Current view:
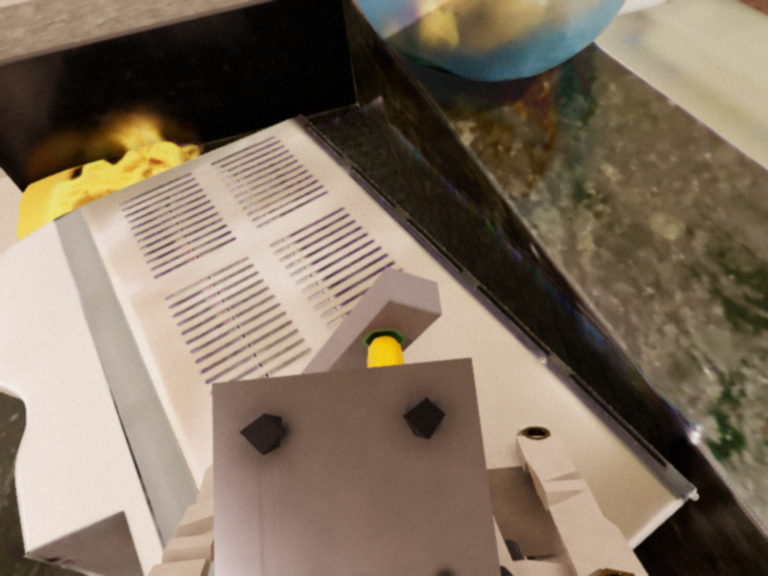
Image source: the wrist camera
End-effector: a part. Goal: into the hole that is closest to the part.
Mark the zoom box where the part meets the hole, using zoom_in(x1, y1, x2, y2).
zoom_in(340, 290, 440, 390)
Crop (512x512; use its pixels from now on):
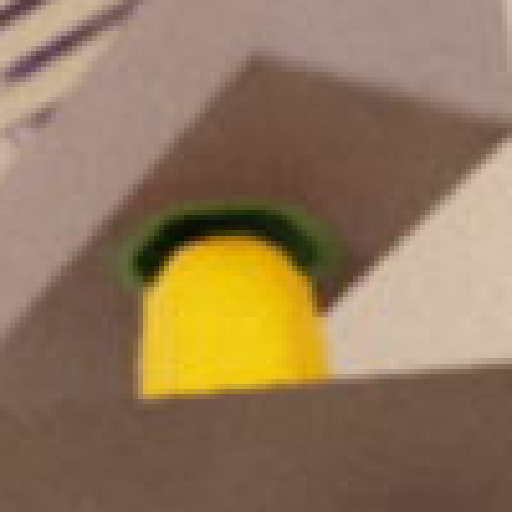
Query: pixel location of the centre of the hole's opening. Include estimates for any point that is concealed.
[226, 259]
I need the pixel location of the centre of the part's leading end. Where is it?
[226, 261]
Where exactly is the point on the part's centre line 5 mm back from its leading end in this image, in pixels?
[230, 319]
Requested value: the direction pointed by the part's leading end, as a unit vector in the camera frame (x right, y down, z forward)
[-0.06, -0.81, 0.58]
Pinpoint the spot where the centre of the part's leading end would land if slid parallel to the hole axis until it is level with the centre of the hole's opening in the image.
[224, 233]
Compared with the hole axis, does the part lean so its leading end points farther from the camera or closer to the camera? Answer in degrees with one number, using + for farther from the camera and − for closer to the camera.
-2.4
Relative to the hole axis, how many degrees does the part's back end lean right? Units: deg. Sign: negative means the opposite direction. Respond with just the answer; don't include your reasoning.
+0.2
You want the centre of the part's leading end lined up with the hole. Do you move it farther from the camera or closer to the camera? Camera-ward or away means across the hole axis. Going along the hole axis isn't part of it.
Farther
